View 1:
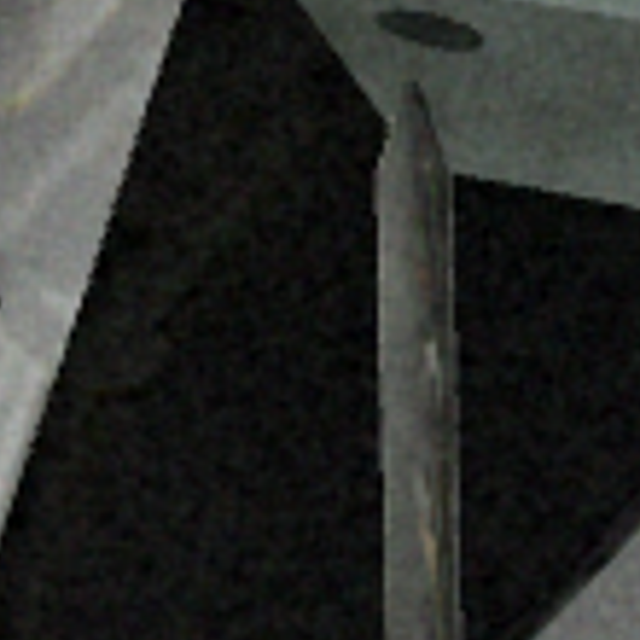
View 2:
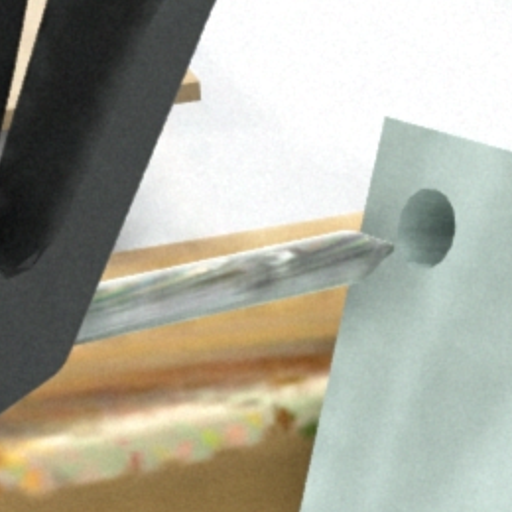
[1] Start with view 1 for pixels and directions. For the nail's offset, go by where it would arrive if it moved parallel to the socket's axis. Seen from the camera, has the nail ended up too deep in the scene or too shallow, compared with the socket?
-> Too deep

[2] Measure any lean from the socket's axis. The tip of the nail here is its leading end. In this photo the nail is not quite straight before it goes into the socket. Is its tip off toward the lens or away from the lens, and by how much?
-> Toward the lens, 6.9°

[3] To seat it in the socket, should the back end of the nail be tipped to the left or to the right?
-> left

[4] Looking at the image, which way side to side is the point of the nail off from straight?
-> Left

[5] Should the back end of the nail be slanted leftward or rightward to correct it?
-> It should be slanted leftward.
